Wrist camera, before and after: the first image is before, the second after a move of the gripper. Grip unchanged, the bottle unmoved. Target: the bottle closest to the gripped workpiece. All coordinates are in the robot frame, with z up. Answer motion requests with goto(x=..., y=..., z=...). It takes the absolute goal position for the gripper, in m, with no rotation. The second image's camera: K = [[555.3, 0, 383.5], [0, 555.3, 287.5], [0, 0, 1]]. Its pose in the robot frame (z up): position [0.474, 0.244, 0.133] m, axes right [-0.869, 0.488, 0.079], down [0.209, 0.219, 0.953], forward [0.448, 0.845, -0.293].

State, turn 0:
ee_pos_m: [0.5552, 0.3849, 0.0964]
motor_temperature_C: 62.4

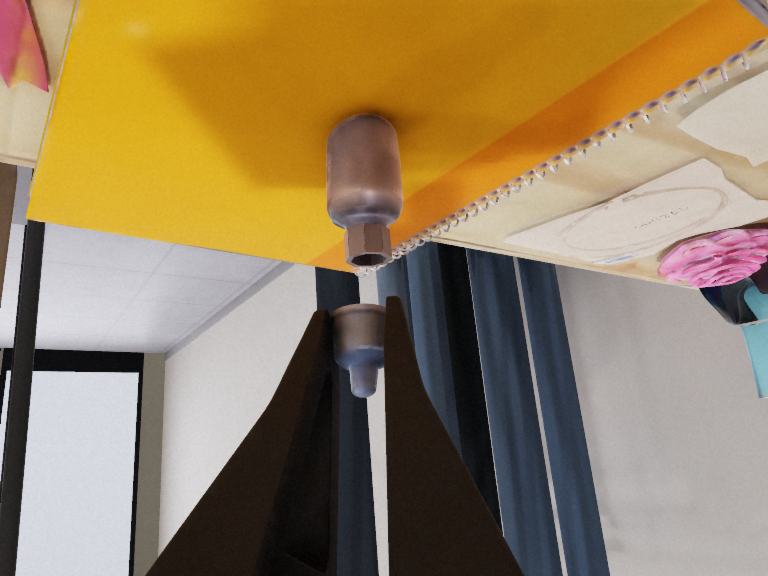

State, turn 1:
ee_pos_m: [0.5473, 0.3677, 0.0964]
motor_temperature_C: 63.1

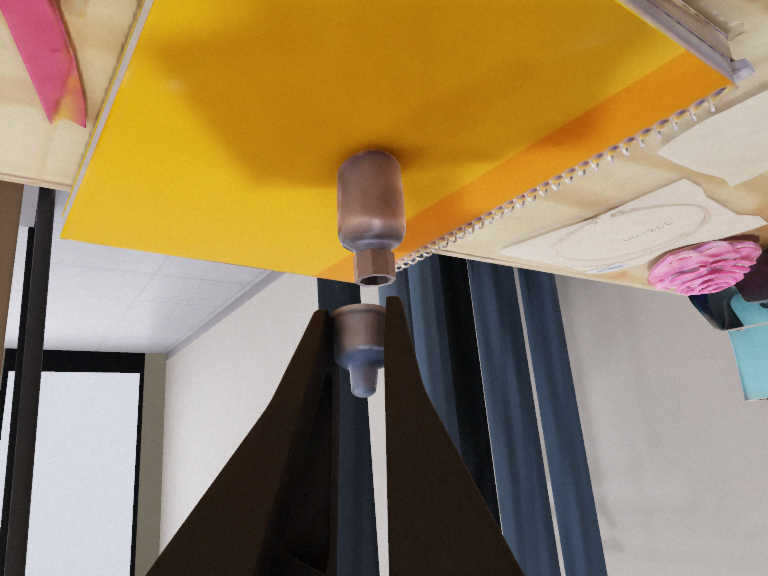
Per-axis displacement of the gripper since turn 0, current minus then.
[-0.0079, -0.0172, 0.0000]
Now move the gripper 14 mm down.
goto(x=0.5473, y=0.3677, z=0.0824)
